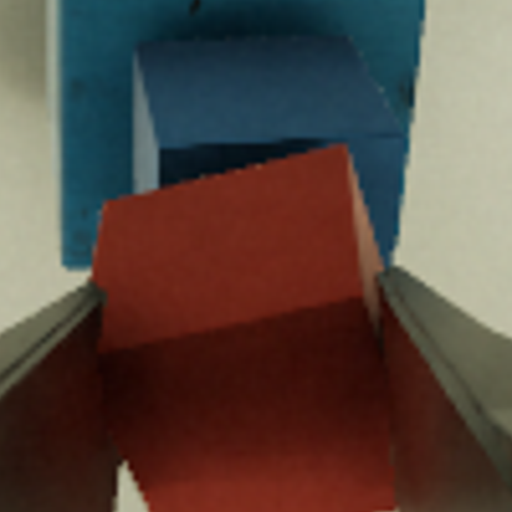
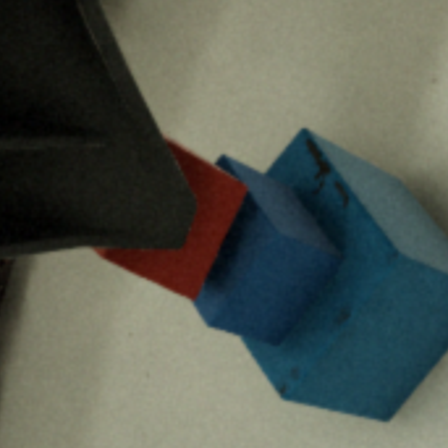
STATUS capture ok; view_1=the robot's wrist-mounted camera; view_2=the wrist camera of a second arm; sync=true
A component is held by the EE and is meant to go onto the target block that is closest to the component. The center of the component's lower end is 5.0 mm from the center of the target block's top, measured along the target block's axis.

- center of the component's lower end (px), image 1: (258, 273)
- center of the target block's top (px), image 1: (279, 247)
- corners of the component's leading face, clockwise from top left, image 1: (101, 199), (345, 140), (405, 339), (181, 389)
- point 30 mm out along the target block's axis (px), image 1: (334, 405)
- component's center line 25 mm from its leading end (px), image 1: (258, 414)
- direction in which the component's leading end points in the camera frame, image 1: [-0.03, -0.36, 0.93]
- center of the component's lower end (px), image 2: (192, 223)
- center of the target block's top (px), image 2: (212, 238)
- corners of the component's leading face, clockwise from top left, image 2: (191, 149), (250, 187), (196, 302), (140, 258)
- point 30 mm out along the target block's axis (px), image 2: (129, 203)
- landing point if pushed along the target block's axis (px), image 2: (206, 229)
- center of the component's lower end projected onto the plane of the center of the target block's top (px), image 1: (251, 250)
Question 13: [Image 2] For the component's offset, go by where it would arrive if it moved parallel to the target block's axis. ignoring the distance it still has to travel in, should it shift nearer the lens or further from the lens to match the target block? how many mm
nearer the lens, 3 mm
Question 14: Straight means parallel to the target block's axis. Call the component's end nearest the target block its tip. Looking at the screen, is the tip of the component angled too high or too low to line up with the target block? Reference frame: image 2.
Too low
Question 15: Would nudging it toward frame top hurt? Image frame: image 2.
Yes
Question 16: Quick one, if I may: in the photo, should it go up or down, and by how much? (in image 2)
Down, 1 mm
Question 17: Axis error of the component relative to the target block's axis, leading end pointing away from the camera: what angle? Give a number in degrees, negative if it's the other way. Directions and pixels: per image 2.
-9
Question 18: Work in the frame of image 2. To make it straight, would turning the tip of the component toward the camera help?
No
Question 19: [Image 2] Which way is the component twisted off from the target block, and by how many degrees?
Counterclockwise, 18°
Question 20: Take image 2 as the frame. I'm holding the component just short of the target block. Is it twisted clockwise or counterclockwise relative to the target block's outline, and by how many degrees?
Counterclockwise, 18 degrees.
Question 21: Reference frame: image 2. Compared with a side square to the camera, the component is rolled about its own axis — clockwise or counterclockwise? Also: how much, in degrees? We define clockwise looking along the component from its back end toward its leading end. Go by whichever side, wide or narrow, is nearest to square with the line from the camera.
clockwise, 5 deg
